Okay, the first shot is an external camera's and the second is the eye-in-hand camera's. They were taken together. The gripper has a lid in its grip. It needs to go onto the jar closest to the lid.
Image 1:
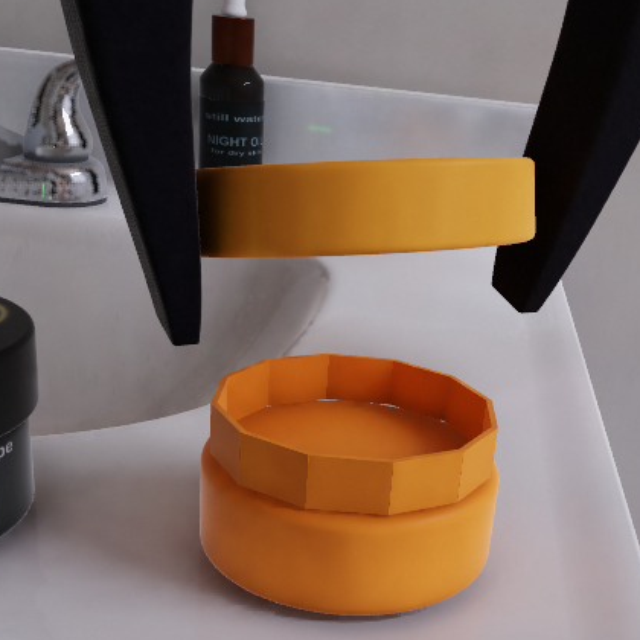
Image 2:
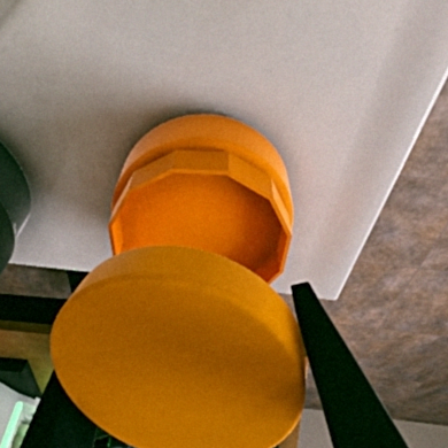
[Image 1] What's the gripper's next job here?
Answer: Swing the lid's tail end 7° right and 11° closer to the camera, pivoting on its leading end. Move the lid 2 mm right and 8 mm farther from the camera. Then push it straight on.
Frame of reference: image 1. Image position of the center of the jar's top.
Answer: (356, 400)
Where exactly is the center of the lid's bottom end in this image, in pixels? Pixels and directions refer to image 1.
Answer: (358, 245)
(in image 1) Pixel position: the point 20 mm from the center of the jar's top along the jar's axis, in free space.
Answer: (363, 317)
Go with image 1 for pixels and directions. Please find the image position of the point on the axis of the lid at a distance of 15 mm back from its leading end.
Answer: (355, 171)
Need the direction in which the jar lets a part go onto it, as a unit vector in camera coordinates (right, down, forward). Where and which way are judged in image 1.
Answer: [-0.10, 0.90, 0.43]
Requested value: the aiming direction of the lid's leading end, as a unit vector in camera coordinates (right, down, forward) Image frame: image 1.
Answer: [0.04, 0.96, 0.26]
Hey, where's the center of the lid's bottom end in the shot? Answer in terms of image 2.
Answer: (181, 346)
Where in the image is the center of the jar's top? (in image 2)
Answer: (197, 249)
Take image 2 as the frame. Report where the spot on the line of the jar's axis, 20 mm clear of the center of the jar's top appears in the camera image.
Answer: (193, 289)
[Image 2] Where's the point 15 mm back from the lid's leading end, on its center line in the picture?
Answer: (170, 382)
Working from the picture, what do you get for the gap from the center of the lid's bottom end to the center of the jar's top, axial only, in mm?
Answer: 38 mm
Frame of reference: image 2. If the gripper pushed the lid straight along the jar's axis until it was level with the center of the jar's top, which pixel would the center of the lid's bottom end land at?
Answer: (191, 265)
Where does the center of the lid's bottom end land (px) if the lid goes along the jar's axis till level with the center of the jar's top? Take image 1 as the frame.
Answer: (346, 412)
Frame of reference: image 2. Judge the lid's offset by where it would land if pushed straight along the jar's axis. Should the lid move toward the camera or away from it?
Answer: toward
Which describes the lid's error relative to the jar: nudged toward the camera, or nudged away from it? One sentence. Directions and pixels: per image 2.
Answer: It's nudged away from the camera.
